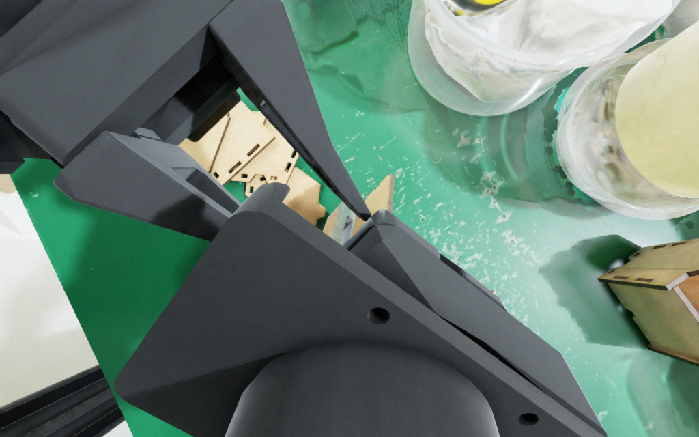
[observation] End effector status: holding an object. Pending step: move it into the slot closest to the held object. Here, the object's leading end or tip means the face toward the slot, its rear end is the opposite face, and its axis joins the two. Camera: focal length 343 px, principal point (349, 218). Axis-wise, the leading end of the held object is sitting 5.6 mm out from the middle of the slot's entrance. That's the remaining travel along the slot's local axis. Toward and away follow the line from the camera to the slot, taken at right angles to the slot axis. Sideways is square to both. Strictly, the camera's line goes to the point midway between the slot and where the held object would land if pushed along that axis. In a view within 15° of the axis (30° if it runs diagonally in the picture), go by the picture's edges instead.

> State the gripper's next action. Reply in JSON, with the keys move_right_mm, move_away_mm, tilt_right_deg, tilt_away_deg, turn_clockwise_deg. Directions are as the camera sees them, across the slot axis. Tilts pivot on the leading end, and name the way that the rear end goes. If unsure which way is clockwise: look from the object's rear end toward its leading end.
{"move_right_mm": 0.0, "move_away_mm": -6.9, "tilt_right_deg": -1, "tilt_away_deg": 3, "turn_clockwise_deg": 1}
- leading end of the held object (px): (354, 232)
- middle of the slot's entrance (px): (343, 243)
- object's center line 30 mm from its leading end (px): (389, 196)
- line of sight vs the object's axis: 60 degrees
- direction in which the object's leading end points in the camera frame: [-0.61, 0.64, 0.48]
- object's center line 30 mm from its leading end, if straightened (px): (390, 195)
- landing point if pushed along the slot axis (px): (348, 239)
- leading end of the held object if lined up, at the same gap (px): (350, 236)
